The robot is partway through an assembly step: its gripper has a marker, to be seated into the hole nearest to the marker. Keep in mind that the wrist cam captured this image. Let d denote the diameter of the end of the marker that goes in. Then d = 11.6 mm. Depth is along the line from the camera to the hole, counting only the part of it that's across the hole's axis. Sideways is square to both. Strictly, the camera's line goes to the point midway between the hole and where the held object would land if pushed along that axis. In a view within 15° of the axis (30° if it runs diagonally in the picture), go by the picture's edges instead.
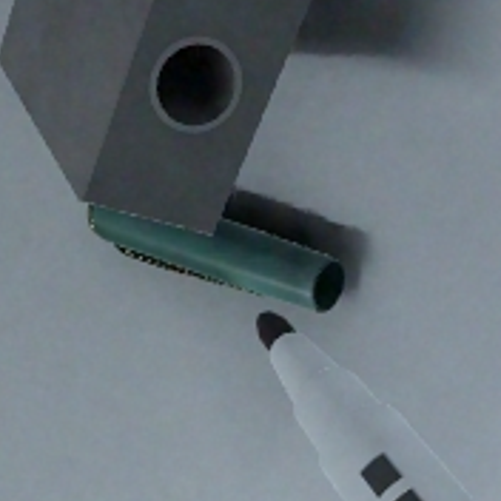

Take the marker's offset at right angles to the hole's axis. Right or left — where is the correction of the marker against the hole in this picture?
Right
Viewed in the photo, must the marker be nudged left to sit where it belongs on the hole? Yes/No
No
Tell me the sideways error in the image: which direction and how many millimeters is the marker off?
Left, 13 mm
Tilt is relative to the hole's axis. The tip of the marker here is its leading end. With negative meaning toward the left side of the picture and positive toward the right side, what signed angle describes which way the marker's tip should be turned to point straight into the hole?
+2°
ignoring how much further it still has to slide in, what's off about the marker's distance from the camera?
it's too far
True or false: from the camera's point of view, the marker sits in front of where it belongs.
False
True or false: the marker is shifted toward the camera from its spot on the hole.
False
